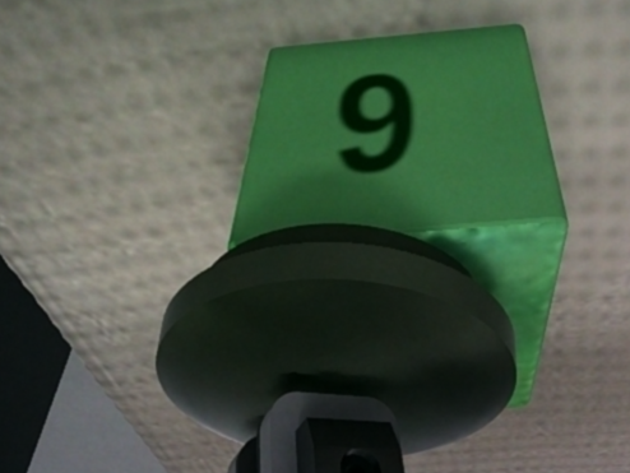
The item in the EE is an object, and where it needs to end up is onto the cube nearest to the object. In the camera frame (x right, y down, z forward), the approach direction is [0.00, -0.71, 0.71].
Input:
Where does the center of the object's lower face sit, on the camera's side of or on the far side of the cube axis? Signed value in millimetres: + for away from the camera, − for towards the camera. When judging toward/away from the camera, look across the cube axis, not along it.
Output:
-11.1

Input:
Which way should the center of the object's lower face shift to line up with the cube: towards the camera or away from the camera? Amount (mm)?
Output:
away, 11.1 mm

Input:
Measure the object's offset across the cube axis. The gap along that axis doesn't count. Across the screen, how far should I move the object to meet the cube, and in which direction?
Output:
9.8 mm to the right

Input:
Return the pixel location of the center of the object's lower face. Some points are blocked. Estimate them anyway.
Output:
(342, 316)

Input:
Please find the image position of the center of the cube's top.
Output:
(389, 340)

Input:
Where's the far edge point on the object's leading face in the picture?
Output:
(343, 386)

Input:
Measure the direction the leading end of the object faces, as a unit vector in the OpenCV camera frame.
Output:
[0.01, -0.72, 0.70]

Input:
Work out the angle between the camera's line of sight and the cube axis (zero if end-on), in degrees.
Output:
57°

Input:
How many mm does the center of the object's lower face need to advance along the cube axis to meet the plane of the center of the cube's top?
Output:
1.9 mm

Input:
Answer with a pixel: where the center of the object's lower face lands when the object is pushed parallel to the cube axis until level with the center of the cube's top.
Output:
(342, 308)
